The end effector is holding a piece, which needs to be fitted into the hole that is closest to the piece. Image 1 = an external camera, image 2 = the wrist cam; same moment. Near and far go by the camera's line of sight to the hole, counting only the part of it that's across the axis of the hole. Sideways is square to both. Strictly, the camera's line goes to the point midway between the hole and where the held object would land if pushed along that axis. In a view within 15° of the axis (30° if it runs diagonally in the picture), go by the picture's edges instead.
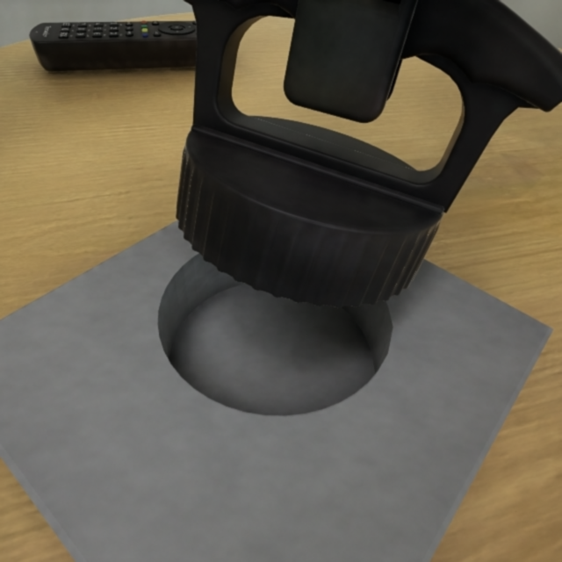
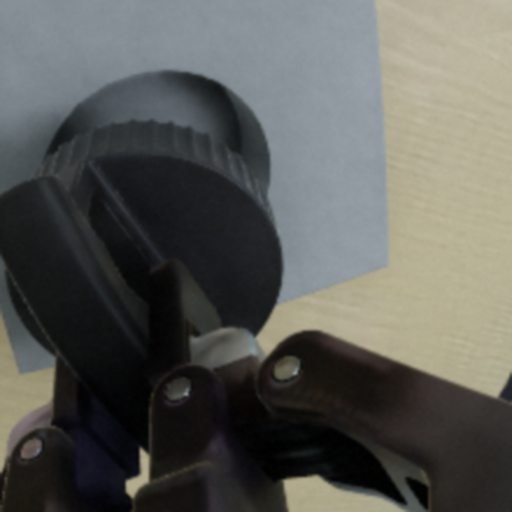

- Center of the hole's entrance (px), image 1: [276, 308]
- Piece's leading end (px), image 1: [298, 229]
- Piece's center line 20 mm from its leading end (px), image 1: [318, 164]
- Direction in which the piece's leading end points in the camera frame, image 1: [-0.23, 0.79, 0.57]
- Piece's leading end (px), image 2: [144, 239]
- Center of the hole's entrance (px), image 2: [158, 186]
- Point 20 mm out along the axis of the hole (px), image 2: [177, 214]
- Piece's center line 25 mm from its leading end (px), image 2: [143, 289]
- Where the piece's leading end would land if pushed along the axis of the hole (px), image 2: [125, 203]
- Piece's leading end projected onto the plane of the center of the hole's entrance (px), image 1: [292, 286]
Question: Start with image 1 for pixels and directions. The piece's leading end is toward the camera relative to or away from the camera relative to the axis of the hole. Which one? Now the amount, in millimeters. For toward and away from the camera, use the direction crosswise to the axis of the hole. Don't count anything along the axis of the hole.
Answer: 10.2 mm away
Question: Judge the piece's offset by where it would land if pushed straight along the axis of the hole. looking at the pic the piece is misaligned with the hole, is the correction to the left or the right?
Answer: to the left
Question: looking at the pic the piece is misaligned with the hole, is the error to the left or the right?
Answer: to the right
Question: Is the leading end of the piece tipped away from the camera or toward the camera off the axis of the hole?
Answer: Toward
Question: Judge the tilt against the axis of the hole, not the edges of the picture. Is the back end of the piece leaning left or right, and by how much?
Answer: Right, 9°
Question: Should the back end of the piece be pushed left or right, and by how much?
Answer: Left, 9°
